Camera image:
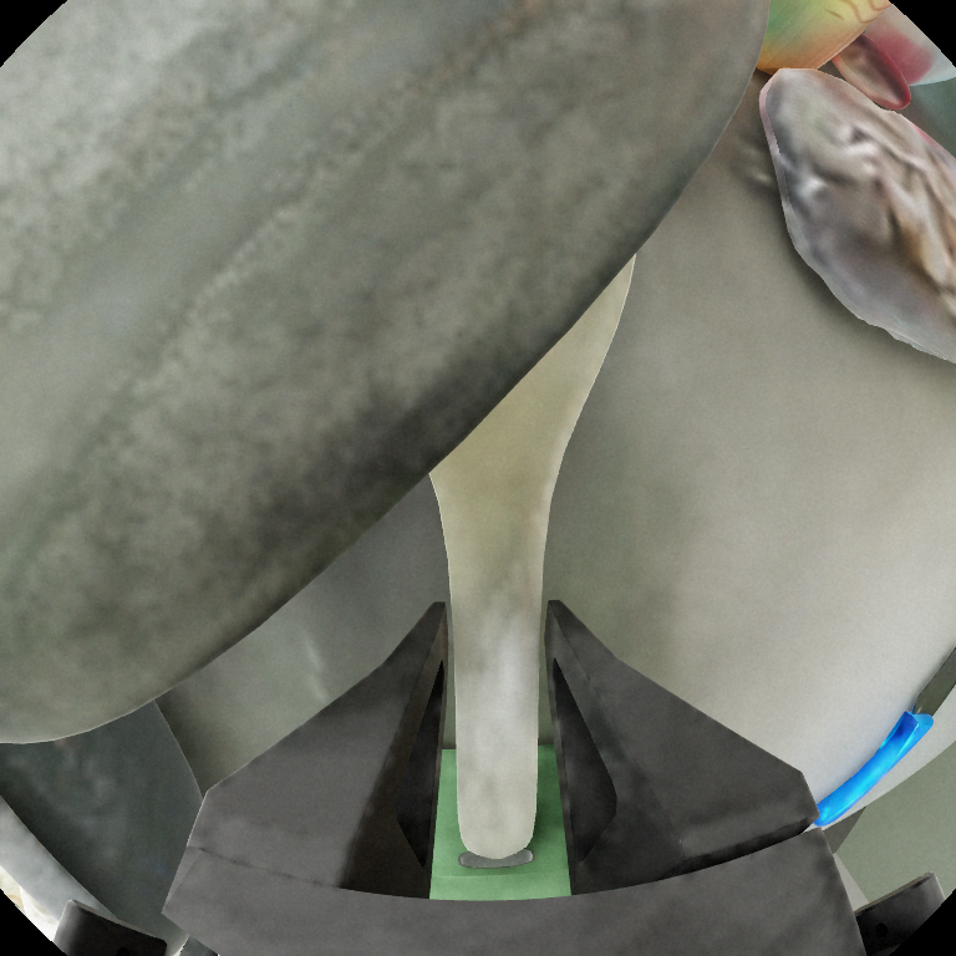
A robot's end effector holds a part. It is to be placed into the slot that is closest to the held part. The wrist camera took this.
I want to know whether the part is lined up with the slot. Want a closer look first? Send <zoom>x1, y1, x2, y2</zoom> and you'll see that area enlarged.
<zoom>430, 710, 620, 900</zoom>
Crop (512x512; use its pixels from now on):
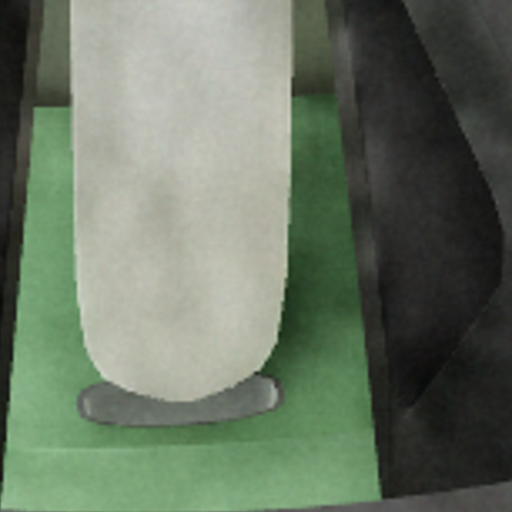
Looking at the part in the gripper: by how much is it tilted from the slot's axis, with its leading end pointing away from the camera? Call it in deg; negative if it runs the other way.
-1
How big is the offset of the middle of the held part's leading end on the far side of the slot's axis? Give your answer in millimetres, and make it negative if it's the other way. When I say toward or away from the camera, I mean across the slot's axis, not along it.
+1.5
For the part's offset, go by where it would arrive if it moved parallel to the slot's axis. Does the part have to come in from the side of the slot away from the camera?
Yes
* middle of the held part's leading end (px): [181, 380]
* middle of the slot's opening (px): [180, 399]
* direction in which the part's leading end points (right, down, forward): [0.02, 0.99, 0.15]
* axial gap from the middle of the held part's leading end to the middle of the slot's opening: 3.4 mm
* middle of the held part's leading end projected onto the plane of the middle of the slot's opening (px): [181, 391]
